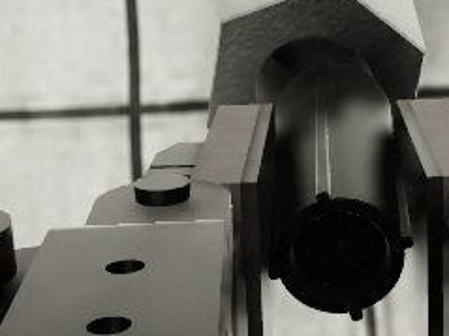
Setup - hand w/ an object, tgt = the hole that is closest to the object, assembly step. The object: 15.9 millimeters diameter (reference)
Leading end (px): (333, 117)
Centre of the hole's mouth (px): (315, 91)
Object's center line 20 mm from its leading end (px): (336, 175)
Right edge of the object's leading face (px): (390, 114)
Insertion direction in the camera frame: [-0.06, -0.45, 0.89]
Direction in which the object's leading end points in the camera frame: [-0.05, -0.37, 0.93]
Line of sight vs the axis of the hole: 24°
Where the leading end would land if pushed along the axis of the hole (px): (332, 106)
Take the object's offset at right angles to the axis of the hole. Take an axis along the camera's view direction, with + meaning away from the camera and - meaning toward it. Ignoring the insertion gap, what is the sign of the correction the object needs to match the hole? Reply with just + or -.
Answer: -
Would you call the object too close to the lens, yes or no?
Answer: No
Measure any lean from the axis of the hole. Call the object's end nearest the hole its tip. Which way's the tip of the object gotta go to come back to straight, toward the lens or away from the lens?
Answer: Toward
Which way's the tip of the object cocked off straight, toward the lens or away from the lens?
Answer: Away
